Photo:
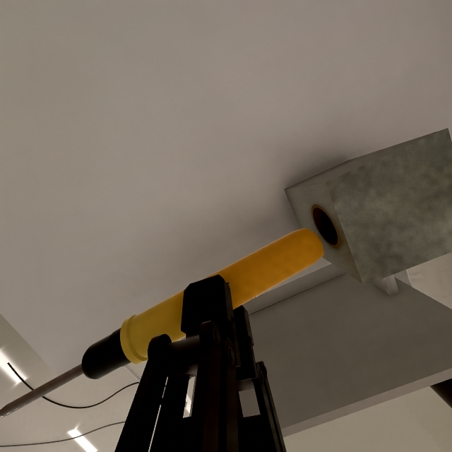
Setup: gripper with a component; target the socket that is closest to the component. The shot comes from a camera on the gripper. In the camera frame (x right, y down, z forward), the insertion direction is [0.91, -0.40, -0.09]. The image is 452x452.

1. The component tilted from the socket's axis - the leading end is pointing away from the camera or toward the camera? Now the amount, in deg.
Away, 7°
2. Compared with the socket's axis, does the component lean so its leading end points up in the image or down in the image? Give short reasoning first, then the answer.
Leading end at (315, 240)
50 mm back along its center line: (226, 289)
If it were straight, that would be at (223, 278)
The difference has a component of 10.5 px down in the image
At about 2.08 px/mm, that's 10.5 / 2.08 = 5.0 mm
Its back end leans asin(5.0 / 50) = 6° that way, so its leading end points up in the image
Answer: Up
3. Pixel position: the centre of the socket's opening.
(324, 226)
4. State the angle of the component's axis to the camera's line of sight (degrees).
67°
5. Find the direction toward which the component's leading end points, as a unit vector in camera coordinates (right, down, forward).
[0.88, -0.47, 0.04]
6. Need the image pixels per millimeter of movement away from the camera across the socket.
0.8
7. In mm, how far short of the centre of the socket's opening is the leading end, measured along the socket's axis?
6.0 mm
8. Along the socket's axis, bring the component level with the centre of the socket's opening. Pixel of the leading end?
(327, 235)
